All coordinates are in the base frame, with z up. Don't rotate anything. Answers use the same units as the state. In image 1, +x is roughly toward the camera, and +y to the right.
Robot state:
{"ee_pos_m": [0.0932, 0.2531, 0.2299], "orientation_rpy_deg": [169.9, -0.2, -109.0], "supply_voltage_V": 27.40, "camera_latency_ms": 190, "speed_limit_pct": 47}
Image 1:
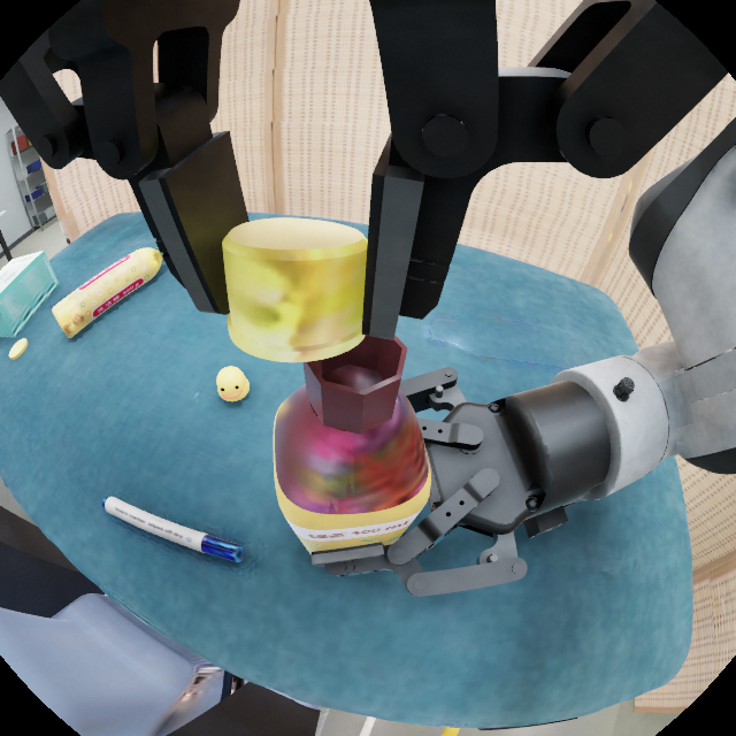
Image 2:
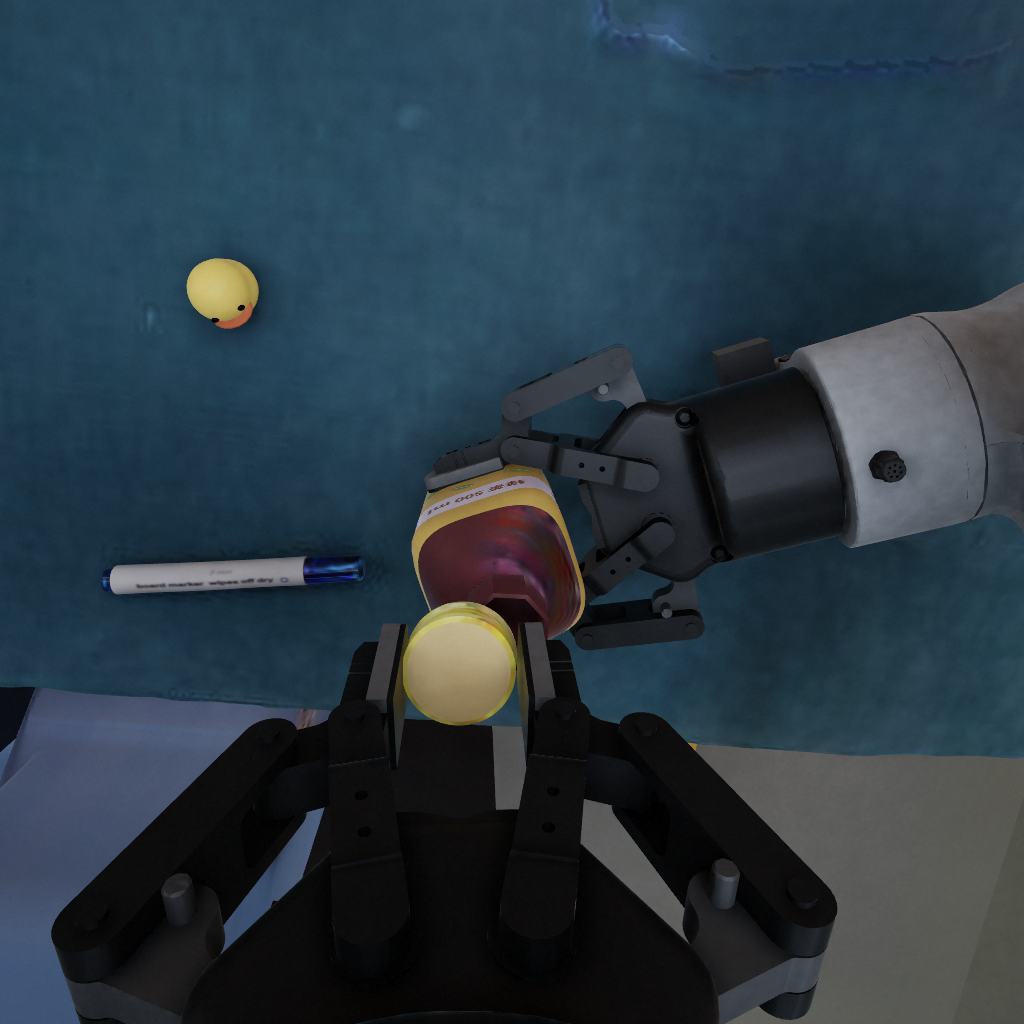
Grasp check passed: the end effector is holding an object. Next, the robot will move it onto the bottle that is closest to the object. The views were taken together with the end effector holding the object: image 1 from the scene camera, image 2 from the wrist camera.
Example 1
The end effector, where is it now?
[0.0932, 0.2531, 0.2299]
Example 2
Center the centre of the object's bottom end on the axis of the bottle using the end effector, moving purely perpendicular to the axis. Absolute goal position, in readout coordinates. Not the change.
[0.0949, 0.2675, 0.2299]
